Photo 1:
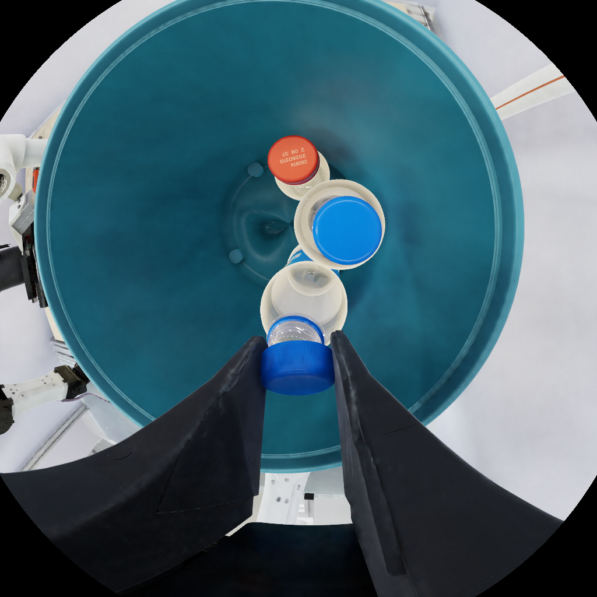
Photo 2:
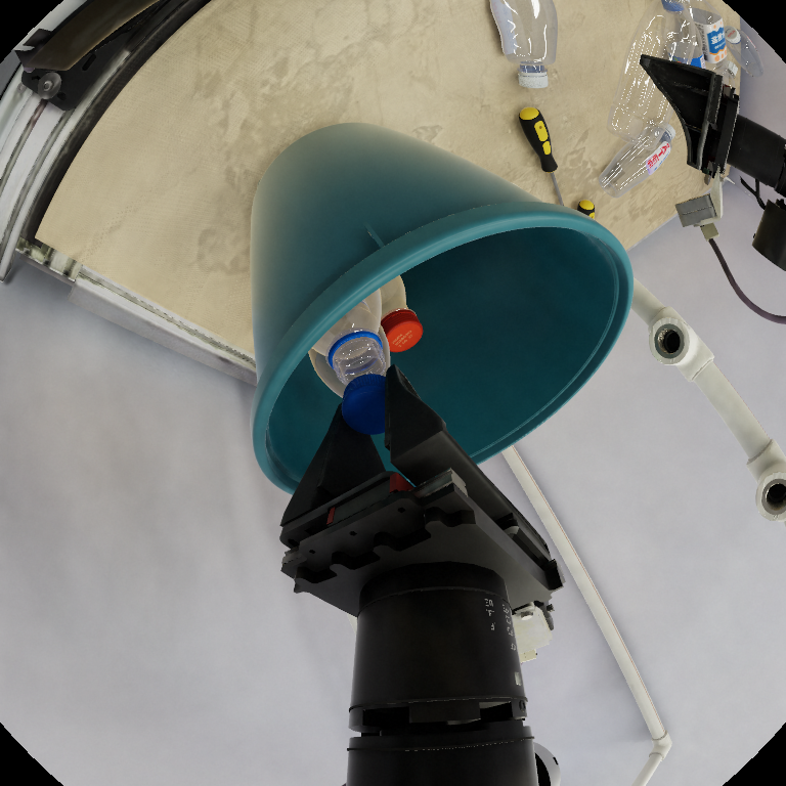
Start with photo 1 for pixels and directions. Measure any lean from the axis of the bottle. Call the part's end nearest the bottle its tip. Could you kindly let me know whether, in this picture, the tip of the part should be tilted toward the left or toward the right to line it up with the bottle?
The tip should be tilted toward the right.
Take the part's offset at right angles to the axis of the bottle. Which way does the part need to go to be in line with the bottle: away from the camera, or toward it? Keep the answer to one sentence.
It needs to go away from the camera.
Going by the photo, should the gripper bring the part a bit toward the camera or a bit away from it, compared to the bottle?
A bit away from the camera, 8 mm.
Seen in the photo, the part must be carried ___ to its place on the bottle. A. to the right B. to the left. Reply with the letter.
B
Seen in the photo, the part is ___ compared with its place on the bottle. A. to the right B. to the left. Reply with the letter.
A
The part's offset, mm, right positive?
3 mm
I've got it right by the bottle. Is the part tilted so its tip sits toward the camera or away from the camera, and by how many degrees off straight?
Tip toward the camera, 28°
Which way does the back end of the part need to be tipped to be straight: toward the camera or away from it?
The back end needs to be tipped toward the camera.
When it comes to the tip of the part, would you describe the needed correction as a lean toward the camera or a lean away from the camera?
Away
